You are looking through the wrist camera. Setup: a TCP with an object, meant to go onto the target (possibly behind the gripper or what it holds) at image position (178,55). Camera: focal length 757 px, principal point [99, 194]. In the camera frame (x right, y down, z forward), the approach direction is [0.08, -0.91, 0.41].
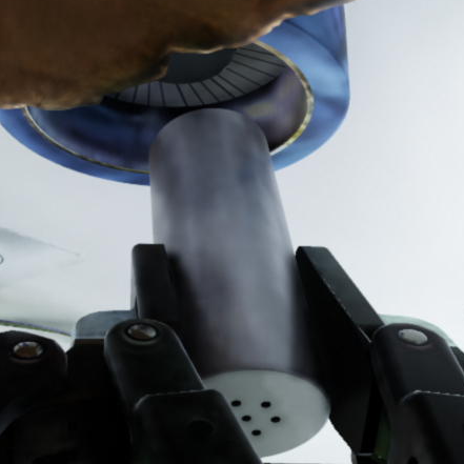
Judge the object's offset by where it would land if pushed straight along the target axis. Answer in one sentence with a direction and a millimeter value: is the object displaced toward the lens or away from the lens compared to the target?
It is displaced 10 mm away from the lens.

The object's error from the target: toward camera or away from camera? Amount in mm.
Away from camera, 10 mm.

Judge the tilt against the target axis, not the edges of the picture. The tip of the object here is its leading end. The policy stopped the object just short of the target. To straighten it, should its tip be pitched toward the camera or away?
Its tip should be pitched toward the camera.

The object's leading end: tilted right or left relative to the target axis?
Left

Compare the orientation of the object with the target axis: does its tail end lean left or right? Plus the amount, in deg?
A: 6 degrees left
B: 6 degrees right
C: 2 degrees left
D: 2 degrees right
B

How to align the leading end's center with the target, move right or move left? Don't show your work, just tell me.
Left

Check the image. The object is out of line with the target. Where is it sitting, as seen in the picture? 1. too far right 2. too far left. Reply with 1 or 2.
1

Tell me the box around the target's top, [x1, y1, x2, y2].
[123, 20, 234, 85]

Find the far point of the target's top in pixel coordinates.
[178, 86]

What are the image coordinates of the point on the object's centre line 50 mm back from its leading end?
[229, 302]

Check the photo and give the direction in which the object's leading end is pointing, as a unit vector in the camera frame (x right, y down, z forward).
[0.02, -0.66, 0.75]

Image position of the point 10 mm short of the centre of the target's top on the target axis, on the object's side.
[176, 86]

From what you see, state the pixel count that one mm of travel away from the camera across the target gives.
2.2

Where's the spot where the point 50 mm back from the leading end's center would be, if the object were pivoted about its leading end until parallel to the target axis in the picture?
[203, 343]

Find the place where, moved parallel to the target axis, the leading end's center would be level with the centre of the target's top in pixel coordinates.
[210, 77]

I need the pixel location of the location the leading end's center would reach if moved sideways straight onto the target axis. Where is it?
[174, 137]
